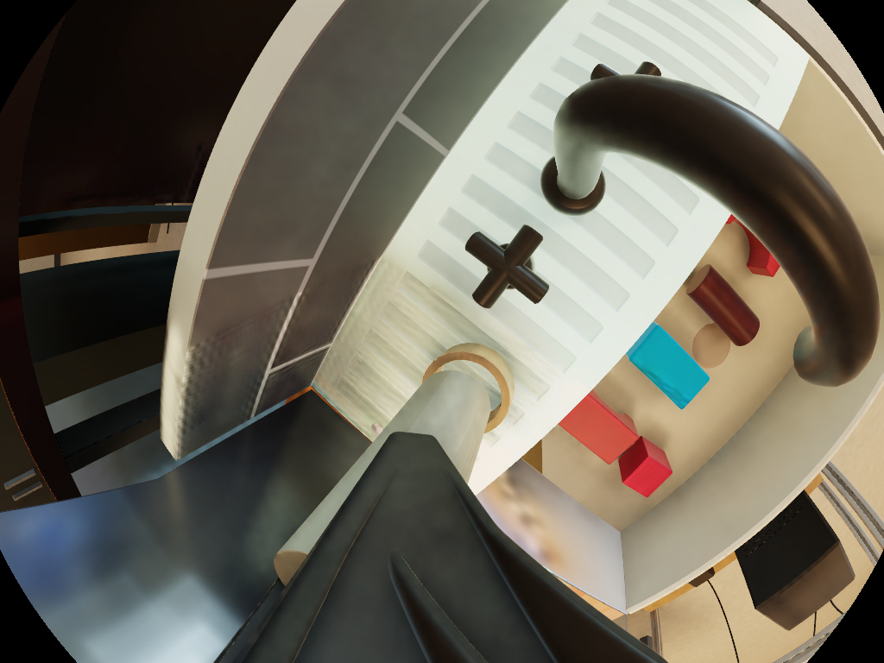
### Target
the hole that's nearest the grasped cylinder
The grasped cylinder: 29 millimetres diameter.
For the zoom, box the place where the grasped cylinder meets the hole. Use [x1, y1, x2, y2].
[390, 300, 550, 460]
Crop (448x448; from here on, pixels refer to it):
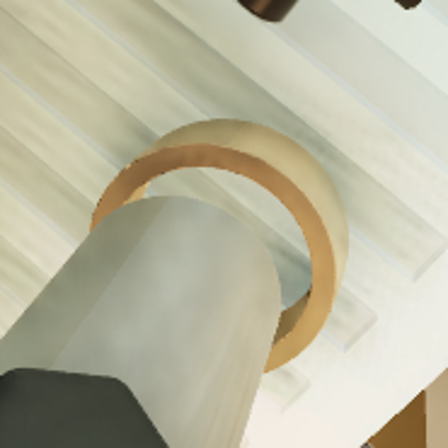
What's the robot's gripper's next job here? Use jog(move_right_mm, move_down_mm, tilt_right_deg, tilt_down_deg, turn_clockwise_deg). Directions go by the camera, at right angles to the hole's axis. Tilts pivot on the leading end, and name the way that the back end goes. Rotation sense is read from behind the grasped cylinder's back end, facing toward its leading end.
jog(-0.3, 3.8, -4, -1, 0)
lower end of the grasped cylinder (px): (176, 292)
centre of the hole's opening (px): (207, 267)
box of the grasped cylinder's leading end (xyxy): [77, 194, 281, 382]
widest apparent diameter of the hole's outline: 209 px
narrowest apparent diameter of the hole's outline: 183 px
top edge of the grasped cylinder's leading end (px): (177, 194)
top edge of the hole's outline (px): (210, 167)
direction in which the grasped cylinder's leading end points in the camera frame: [0.26, -0.24, 0.93]
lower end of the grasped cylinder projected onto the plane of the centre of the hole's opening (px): (210, 245)
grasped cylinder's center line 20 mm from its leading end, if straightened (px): (127, 361)
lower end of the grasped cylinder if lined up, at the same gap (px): (174, 316)
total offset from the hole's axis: 3.8 mm
